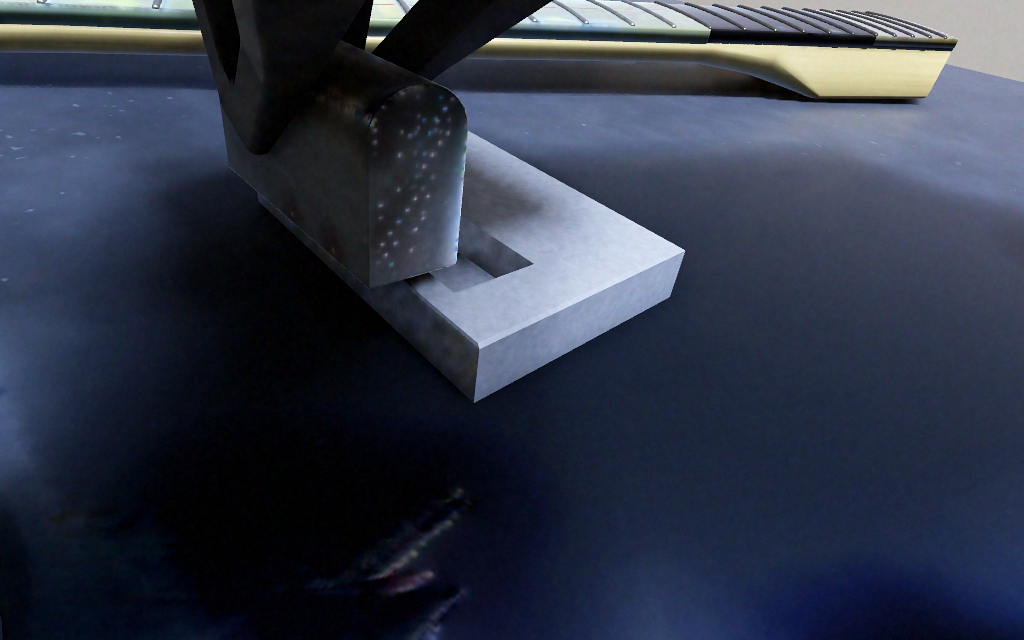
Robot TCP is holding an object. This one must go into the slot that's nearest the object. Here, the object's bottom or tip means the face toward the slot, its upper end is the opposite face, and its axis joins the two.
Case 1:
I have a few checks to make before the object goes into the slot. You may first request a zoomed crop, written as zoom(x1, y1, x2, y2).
zoom(90, 0, 670, 580)
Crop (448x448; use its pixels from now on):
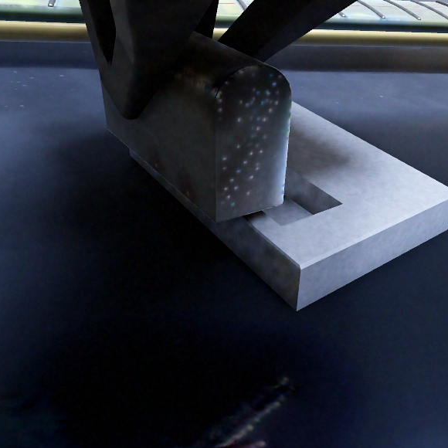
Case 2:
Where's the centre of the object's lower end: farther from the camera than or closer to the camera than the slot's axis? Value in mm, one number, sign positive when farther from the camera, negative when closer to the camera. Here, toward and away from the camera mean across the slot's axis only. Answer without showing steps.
-5
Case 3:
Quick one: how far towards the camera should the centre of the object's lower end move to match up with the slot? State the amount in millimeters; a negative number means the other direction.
-5
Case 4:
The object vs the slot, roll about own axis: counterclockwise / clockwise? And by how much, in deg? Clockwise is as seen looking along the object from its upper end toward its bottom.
0.1 deg counterclockwise
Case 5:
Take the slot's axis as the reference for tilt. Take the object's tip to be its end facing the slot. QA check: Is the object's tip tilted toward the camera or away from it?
The tip is tilted 2.5° toward the camera.
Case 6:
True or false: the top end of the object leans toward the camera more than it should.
False
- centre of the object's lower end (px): (187, 163)
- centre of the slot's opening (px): (245, 164)
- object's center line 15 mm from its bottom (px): (185, 112)
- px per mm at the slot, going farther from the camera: 1.6
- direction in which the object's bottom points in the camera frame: [-0.13, 0.81, 0.57]
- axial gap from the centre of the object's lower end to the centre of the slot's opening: 3 mm
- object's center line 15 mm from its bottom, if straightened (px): (183, 113)
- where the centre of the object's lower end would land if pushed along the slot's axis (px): (188, 171)
